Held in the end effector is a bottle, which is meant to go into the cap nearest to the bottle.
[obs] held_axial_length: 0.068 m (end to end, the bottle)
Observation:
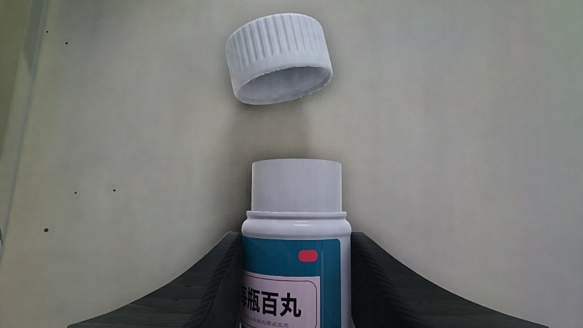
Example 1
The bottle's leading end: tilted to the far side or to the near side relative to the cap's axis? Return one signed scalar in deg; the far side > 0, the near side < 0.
1
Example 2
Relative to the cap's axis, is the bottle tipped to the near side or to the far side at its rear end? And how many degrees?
Near side, 1°
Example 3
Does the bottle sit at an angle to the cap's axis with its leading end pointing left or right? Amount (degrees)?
Right, 13°
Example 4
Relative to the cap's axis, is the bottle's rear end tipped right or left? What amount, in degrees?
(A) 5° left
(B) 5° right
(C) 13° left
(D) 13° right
C
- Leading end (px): (296, 164)
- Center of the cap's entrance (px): (284, 87)
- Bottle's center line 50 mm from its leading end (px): (295, 316)
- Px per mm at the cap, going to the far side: 0.9
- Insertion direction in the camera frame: [-0.21, -0.97, 0.11]
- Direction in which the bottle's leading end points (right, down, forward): [0.01, -0.99, 0.13]
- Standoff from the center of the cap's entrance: 28.0 mm
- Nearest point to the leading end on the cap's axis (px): (301, 163)
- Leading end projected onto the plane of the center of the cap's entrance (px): (279, 88)
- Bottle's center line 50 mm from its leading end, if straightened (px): (329, 312)
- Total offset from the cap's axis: 1.5 mm
